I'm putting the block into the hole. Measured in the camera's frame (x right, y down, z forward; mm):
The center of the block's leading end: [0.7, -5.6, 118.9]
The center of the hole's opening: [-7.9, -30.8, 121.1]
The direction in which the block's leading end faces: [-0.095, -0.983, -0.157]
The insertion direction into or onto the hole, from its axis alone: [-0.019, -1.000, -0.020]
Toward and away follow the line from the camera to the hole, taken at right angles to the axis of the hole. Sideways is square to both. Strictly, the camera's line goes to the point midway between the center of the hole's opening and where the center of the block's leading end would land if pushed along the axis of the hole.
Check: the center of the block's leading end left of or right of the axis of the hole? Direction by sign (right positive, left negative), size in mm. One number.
8
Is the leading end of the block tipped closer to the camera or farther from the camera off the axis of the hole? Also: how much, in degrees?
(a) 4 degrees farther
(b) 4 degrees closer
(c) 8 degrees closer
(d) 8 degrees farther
c
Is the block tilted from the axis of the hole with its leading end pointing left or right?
Left
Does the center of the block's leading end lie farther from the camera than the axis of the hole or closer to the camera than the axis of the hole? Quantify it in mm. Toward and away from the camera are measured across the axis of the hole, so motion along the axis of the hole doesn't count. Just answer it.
Closer, 3 mm
